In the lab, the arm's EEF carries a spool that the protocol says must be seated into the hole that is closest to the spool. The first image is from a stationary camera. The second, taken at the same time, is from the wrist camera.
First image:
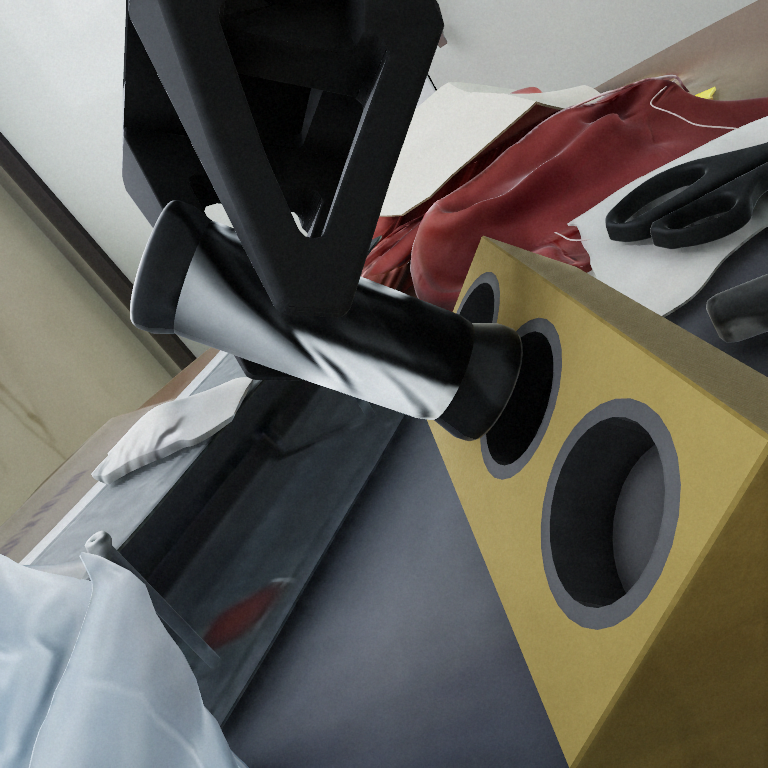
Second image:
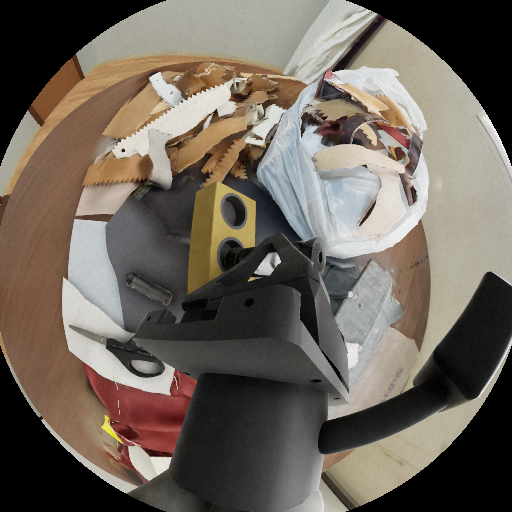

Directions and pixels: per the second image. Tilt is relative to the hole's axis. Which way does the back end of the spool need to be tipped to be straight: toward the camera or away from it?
The back end needs to be tipped away from the camera.
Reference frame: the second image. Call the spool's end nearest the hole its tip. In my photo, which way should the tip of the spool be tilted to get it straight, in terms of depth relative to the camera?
Toward the camera
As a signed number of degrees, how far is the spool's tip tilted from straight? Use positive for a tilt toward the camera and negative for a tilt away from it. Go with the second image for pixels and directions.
-4°
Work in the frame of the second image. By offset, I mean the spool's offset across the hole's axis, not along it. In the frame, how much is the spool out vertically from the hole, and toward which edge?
6.5 mm, toward the bottom edge
